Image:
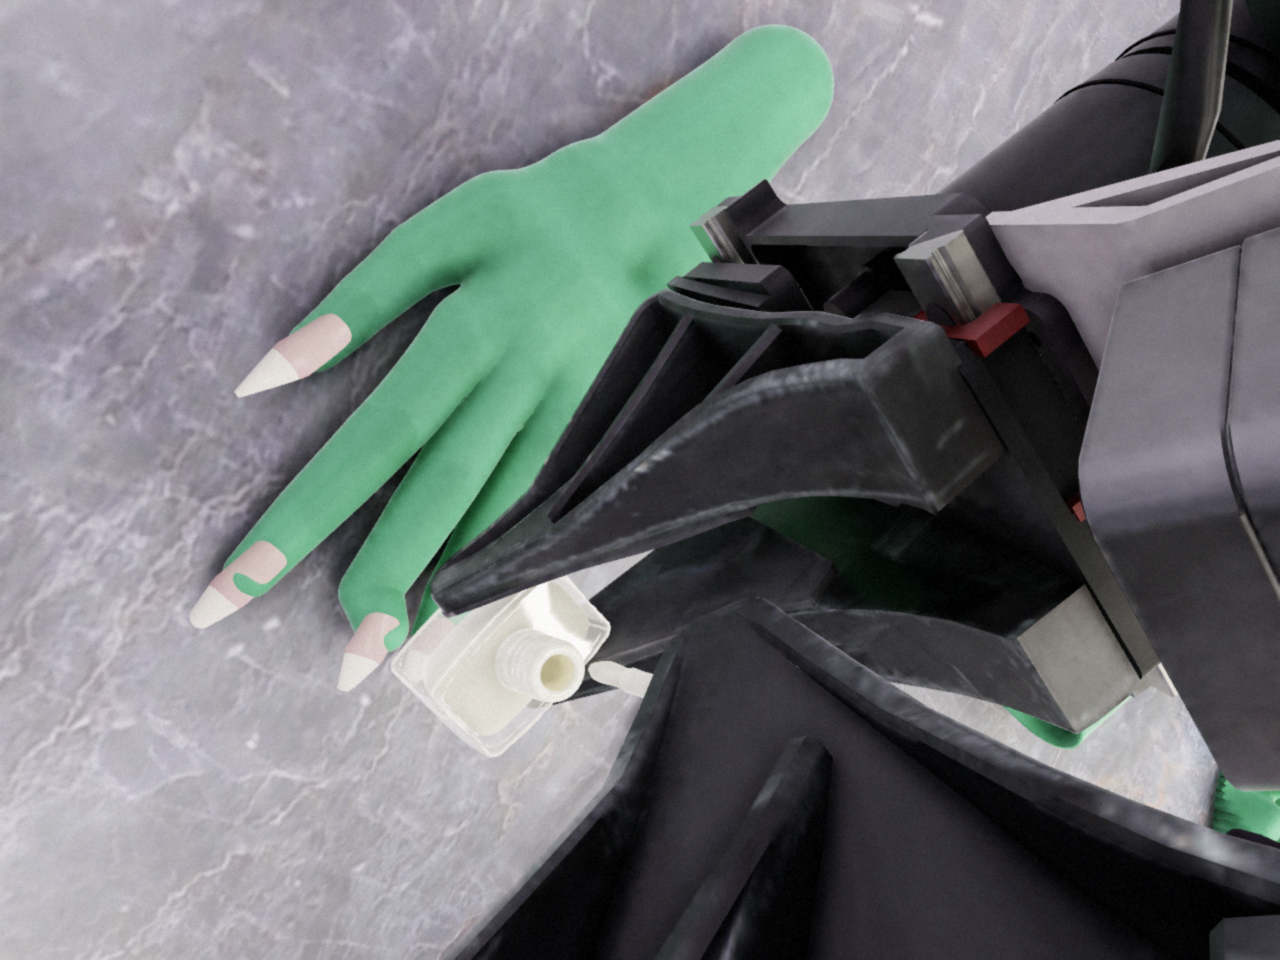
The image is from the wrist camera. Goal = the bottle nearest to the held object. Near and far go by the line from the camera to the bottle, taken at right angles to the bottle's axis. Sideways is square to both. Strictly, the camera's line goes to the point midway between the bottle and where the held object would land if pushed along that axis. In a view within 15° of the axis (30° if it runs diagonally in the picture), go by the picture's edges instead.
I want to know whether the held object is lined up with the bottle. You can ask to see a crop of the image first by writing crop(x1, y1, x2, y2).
crop(420, 540, 680, 800)
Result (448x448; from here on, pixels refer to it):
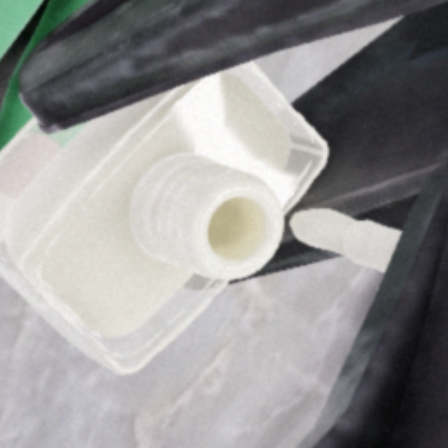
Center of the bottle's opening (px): (238, 228)
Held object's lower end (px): (301, 220)
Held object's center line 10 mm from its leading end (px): (359, 240)
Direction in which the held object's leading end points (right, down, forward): [-0.53, -0.02, 0.85]
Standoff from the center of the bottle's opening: 27 mm
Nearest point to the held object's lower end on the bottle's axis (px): (369, 272)
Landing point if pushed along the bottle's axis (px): (176, 182)
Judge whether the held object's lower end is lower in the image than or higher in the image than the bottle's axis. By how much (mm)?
Higher, 3 mm
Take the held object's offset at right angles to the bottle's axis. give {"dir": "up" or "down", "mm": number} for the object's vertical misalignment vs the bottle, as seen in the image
{"dir": "up", "mm": 3}
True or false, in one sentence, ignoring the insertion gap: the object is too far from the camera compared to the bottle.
False, it is not too far from the camera.
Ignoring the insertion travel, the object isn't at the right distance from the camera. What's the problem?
It's too close to the camera.
